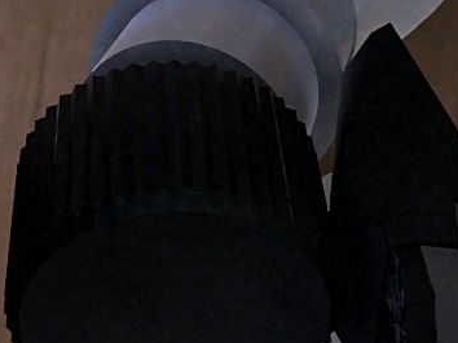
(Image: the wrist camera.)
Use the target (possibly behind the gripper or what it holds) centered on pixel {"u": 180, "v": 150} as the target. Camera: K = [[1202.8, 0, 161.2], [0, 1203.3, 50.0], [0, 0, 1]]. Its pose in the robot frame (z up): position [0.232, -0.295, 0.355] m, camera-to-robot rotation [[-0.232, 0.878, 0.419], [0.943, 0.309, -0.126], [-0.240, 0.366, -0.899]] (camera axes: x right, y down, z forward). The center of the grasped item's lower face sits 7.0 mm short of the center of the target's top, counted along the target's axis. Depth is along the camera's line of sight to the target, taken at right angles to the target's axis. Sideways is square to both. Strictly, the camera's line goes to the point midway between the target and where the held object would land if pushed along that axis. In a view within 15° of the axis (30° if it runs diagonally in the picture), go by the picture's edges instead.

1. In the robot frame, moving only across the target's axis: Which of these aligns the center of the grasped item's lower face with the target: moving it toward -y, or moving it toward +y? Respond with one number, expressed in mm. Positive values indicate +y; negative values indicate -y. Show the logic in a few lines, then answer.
Move to the right ≈ -0.2 mm, along [0.17, 0.99, 0.00]
Move away from the viewer ≈ 0.1 mm, along [0.99, -0.17, 0.00]
y: -0.2 × 0.99 + 0.1 × -0.17 = -0.2 mm
Final answer: -0.2

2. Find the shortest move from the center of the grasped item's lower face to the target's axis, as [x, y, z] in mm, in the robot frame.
[0.1, -0.2, 0.0]

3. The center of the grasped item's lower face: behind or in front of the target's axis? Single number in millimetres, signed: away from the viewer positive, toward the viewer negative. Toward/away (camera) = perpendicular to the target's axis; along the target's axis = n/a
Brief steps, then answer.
Leading end at (167, 180), target at (180, 150)
Gap along the axis ≈ 7.0 mm
Pushed straight on, it lands at (182, 150)
Its miss has a component of 1.0 px toward the viewer
Scale that way ≈ 7.95 px/mm
Offset = 1.0 / 7.95 = 0.1 mm
Final answer: -0.1

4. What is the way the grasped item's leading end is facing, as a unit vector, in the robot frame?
[-0.17, -0.31, -0.93]

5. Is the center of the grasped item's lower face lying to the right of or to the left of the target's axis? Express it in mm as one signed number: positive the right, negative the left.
0.2

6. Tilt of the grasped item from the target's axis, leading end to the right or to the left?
left

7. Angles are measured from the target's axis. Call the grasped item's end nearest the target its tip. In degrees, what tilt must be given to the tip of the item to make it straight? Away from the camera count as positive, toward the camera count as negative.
+7°

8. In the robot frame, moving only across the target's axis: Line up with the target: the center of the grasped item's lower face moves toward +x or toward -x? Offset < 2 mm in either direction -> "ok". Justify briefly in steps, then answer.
Move to the right ≈ -0.2 mm, along [0.17, 0.99, 0.00]
Move away from the viewer ≈ 0.1 mm, along [0.99, -0.17, 0.00]
x: -0.2 × 0.17 + 0.1 × 0.99 = 0.1 mm
Final answer: ok

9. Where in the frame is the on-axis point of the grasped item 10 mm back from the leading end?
(171, 249)

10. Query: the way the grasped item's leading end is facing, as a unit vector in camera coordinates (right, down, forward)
[-0.03, -0.59, 0.81]

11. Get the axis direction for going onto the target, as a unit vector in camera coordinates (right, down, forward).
[0.24, -0.37, 0.90]

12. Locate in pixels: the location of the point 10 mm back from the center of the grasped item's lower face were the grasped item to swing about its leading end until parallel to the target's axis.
(143, 227)
